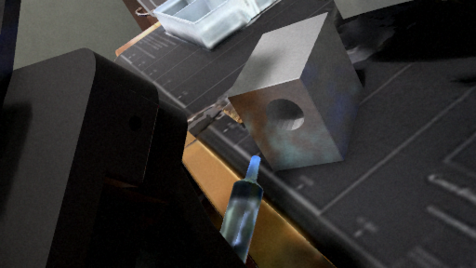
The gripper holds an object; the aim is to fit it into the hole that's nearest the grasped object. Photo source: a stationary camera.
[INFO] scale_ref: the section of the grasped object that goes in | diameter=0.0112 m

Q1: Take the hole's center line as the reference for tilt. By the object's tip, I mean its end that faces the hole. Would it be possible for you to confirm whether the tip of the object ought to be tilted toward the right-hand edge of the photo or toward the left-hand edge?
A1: It ought to be tilted toward the right-hand edge.

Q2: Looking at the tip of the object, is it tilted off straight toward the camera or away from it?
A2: Toward

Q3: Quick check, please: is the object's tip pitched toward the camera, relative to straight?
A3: Yes

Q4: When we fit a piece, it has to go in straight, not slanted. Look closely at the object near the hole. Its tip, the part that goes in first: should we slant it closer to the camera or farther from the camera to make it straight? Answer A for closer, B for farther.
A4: B

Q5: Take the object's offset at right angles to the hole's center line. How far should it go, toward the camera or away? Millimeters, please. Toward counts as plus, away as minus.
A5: +8.9 mm

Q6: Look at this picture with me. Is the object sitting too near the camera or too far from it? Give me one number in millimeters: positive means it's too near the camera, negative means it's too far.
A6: -8.9 mm

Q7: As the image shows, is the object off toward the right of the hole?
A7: No

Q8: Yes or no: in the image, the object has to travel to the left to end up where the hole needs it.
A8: No

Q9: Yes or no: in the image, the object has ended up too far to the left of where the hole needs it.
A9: Yes
